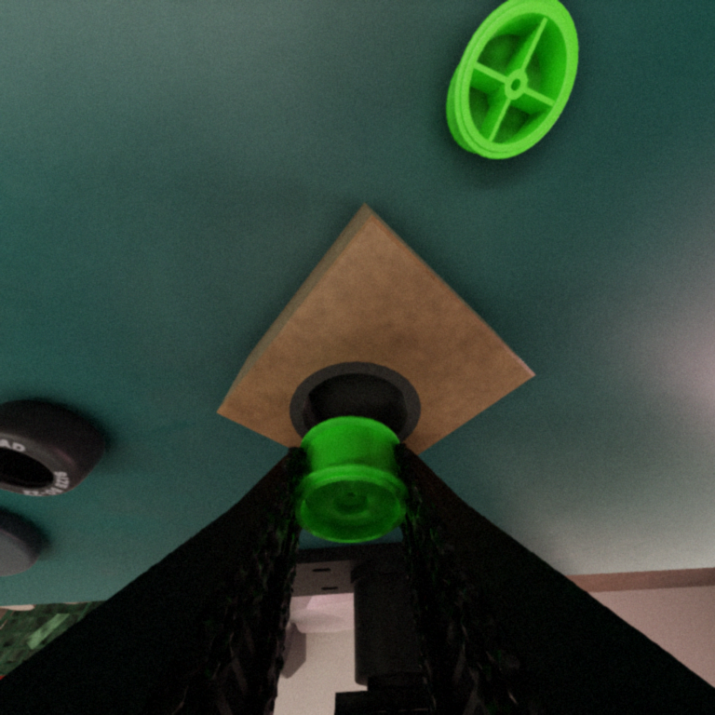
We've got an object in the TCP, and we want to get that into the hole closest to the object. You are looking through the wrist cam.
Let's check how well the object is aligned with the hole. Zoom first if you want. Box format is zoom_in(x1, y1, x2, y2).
zoom_in(240, 290, 500, 550)
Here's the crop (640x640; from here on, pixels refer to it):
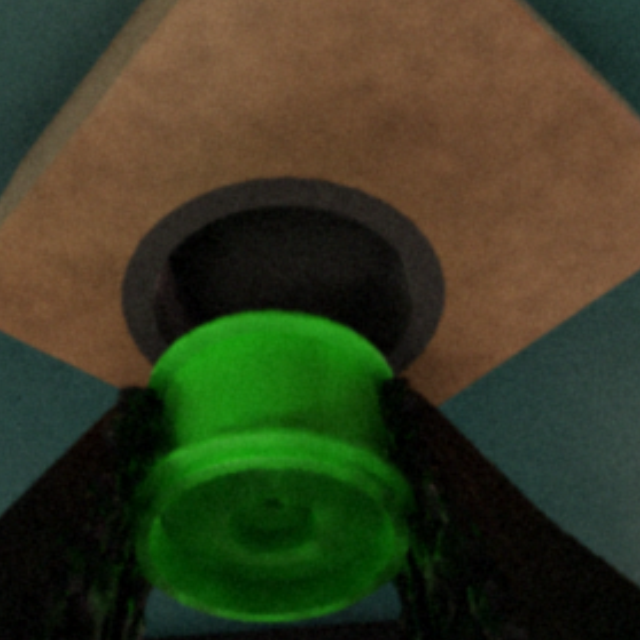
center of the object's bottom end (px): (271, 396)
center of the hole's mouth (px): (284, 309)
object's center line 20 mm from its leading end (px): (272, 533)
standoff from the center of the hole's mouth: 6.1 mm
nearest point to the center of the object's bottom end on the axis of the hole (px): (285, 343)
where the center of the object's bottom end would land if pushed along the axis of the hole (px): (271, 361)
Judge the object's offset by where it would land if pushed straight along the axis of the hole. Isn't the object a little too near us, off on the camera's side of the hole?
No
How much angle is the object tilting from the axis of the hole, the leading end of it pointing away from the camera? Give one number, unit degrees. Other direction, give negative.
4
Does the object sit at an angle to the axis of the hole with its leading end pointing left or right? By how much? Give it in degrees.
0°
